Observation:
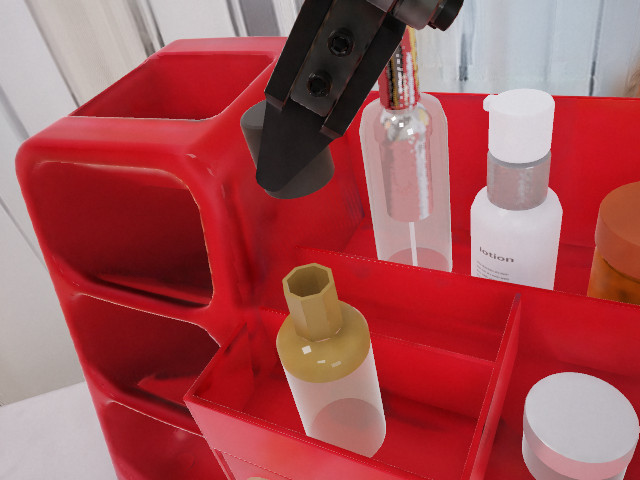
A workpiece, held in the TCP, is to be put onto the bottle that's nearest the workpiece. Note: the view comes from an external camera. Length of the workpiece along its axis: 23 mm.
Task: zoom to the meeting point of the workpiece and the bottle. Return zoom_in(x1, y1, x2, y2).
zoom_in(200, 130, 410, 340)
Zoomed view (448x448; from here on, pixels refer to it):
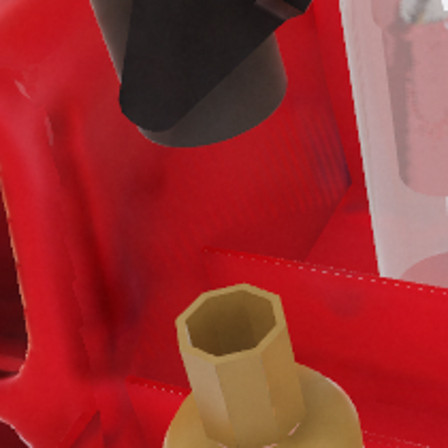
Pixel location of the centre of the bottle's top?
(230, 322)
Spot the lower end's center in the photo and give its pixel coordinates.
(212, 105)
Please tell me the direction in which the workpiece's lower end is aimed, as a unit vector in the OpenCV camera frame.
[0.25, 0.77, 0.59]
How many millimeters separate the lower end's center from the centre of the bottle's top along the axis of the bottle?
32.5 mm
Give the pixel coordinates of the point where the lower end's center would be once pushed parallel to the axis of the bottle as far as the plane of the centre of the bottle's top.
(254, 279)
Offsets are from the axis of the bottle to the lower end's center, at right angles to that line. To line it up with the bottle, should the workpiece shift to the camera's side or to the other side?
the camera's side
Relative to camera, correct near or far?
Near
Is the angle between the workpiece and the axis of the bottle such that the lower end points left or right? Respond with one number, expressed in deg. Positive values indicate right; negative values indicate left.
4
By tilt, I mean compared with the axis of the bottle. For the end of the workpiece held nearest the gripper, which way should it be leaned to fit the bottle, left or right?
right
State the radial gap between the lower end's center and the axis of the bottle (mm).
9.9
